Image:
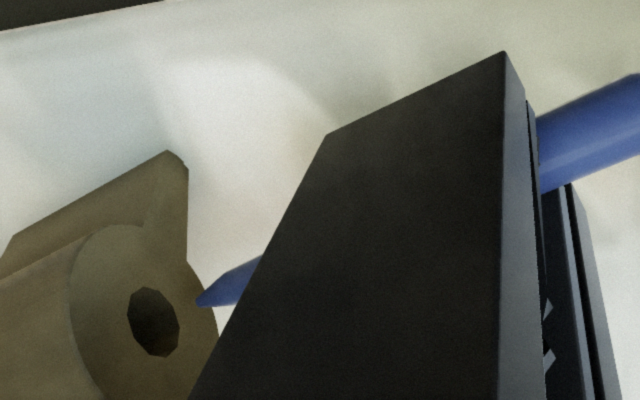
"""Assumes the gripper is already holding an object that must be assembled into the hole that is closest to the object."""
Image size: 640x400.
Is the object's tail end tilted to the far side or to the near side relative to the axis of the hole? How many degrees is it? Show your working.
If it were straight, the object would be seen about 56° from end-on
It's seen about 52° from end-on
Its tail end leans 56 - 52 = 4° to the near side, so its leading end points to the far side
=> 4° to the near side
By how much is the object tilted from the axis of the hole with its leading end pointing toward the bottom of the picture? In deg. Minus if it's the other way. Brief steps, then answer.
Leading end at (199, 302)
50 mm back along its center line: (465, 187)
If it were straight, that would be at (468, 185)
The difference has a component of 0.4 px toward the bottom of the picture
At about 7.02 px/mm, that's 0.4 / 7.02 = 0.1 mm
Its tail end leans asin(0.1 / 50) = 0° that way
=> 0
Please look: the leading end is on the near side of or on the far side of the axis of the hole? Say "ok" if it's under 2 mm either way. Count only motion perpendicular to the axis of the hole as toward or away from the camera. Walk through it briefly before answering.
Leading end at (199, 302), hole at (154, 321)
Gap along the axis ≈ 5.5 mm
Pushed straight in, it lands at (175, 313)
Its miss has a component of 22.1 px to the far side
Scale that way ≈ 3.68 px/mm
Offset = 22.1 / 3.68 = 6.0 mm
=> Far side
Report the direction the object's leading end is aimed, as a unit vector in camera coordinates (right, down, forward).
[-0.83, 0.39, 0.40]
